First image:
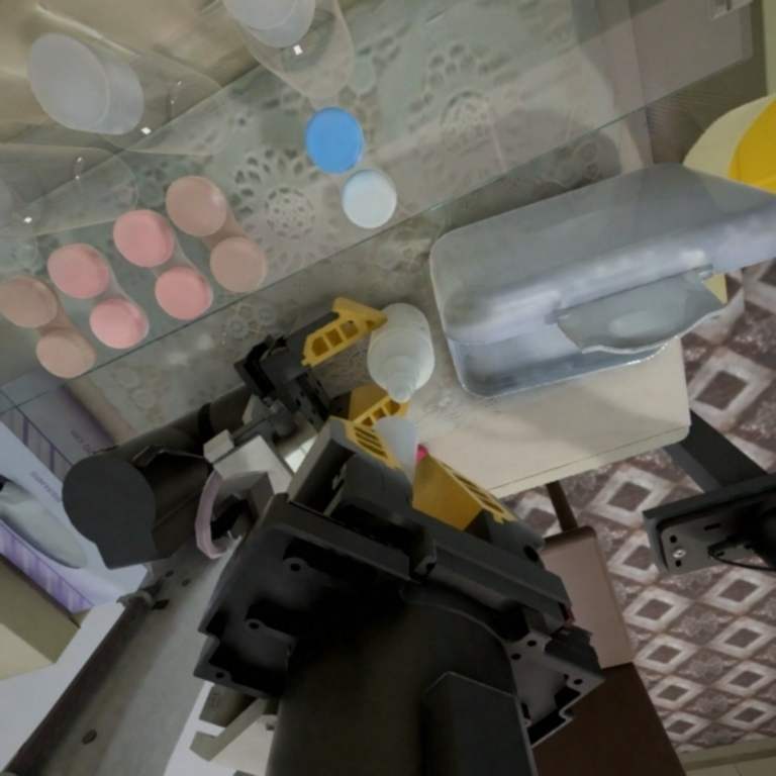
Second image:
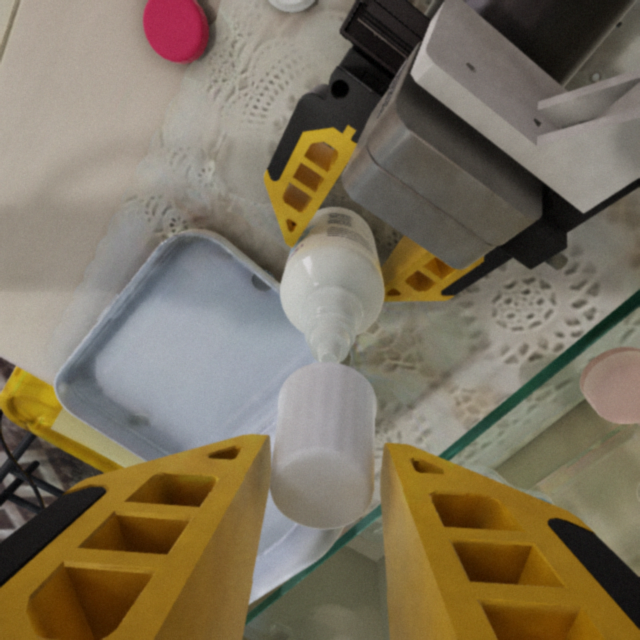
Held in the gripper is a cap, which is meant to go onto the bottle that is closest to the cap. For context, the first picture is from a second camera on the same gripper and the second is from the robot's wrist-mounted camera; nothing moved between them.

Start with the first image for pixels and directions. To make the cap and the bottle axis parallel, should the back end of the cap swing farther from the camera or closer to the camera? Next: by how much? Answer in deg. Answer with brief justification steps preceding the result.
If it were straight, the cap would be seen about 34° from end-on
It's seen about 37° from end-on
Its back end leans 37 - 34 = 3° farther from the camera, so its leading end points closer to the camera
Final answer: closer, 3 degrees
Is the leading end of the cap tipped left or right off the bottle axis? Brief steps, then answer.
Leading end at (394, 435)
10 mm back along its center line: (393, 448)
If it were straight, that would be at (394, 447)
The difference has a component of 0.8 px left
At about 2.1 px/mm, that's 0.8 / 2.1 = 0.4 mm
Its back end leans asin(0.4 / 10) = 2° that way, so its leading end points right
Final answer: right
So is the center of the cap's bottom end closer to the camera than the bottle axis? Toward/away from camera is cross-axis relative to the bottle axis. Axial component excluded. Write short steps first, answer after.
The first image: leading end at (394, 435), bottle at (400, 398)
The second image: leading end at (327, 403), bottle at (329, 359)
Let g be the gap along the axis, d the offset away from the first image's camera, and s the offset to the right in the first image
s ≈ -3.4 mm
In the first image it looks 18.6 mm out along the axis: 0.48 g + 0.88 d + 0.01 s = 18.6
In the second image it looks 11.2 mm out along the axis: 0.54 g - 0.71 d + 0.45 s = 11.2
Solving: g = 29.9 mm, d = 4.8 mm
Final answer: no
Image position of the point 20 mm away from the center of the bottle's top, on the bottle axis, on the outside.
(400, 416)
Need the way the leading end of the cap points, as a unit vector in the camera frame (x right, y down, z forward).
[0.06, -0.52, 0.85]
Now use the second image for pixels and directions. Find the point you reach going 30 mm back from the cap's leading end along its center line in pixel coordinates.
(321, 492)
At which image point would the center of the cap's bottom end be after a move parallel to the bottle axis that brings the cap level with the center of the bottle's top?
(331, 343)
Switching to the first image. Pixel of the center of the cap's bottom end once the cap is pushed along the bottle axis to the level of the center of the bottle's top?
(394, 405)
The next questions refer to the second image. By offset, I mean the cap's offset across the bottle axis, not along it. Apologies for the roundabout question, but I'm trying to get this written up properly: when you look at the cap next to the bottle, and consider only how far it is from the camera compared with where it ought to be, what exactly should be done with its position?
Move it farther from the camera
